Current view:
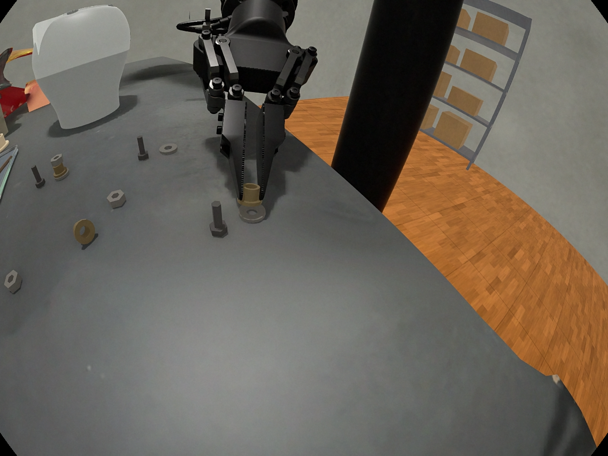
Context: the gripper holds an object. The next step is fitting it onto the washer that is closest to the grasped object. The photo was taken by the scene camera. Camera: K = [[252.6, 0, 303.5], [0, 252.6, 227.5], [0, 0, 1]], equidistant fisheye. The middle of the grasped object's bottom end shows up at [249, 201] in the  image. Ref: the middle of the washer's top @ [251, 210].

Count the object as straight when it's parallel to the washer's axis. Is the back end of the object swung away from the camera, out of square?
Yes
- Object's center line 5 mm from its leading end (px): [250, 193]
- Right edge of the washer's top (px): [265, 211]
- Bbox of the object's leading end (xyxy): [237, 196, 261, 206]
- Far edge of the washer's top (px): [252, 201]
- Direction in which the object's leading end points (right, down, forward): [-0.18, 0.86, 0.48]
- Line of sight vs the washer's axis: 48°
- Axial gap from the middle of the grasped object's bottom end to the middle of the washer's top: 7.0 mm
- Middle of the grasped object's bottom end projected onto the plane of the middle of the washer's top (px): [249, 210]
